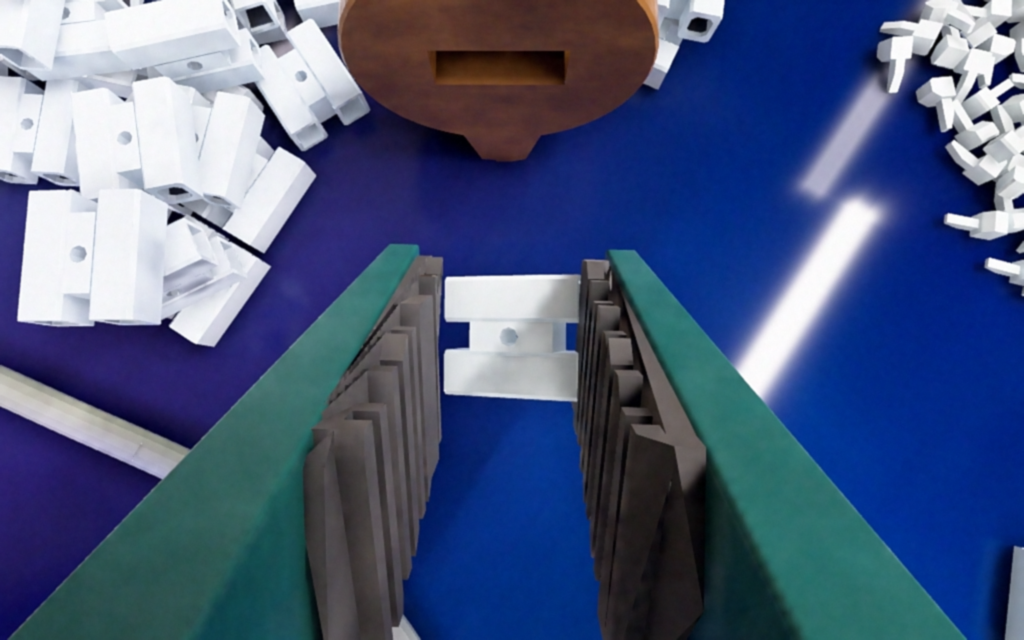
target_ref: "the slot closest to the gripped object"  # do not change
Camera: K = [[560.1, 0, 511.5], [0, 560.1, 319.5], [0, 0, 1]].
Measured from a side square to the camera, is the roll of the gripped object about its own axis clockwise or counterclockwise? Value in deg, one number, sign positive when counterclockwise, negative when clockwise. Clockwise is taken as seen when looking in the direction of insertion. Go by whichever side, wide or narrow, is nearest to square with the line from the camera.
19

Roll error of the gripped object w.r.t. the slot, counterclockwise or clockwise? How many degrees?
19° counterclockwise

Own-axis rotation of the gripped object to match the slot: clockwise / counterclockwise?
Clockwise

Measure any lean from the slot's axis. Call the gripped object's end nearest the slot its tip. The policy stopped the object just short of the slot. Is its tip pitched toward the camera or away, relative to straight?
Its tip is pitched toward the camera.

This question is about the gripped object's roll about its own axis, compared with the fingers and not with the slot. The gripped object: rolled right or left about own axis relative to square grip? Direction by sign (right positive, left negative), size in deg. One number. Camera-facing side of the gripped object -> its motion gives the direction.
-20
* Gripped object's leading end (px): (517, 277)
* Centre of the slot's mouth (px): (499, 68)
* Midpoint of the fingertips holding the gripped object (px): (509, 330)
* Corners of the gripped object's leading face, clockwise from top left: (445, 276), (577, 274), (589, 278), (466, 280)
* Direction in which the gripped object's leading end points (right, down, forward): [0.01, -1.00, 0.00]
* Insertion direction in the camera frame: [0.00, -0.99, 0.14]

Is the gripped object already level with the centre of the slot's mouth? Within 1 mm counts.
No
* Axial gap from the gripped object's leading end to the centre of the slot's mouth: 33.4 mm
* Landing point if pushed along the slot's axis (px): (518, 68)
